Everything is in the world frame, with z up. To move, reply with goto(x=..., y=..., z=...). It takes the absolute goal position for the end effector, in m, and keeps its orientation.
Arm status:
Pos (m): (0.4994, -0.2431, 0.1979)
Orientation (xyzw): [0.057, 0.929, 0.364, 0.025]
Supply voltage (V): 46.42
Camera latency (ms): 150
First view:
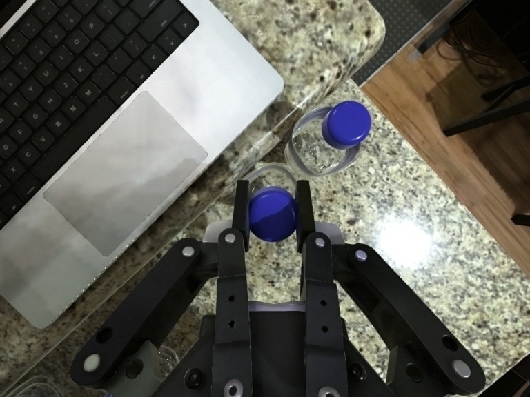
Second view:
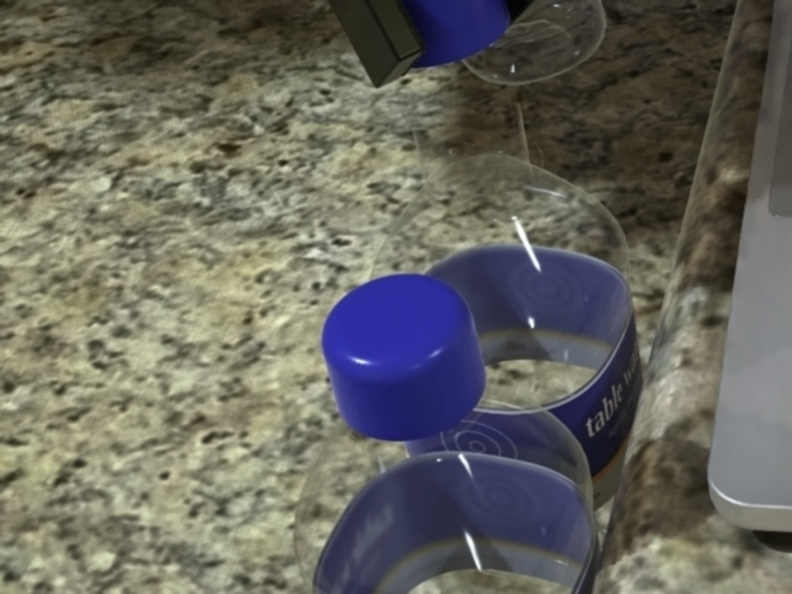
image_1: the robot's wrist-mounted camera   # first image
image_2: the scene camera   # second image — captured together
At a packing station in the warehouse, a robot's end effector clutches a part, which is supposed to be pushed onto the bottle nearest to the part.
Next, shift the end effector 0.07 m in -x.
goto(x=0.4294, y=-0.2431, z=0.1979)
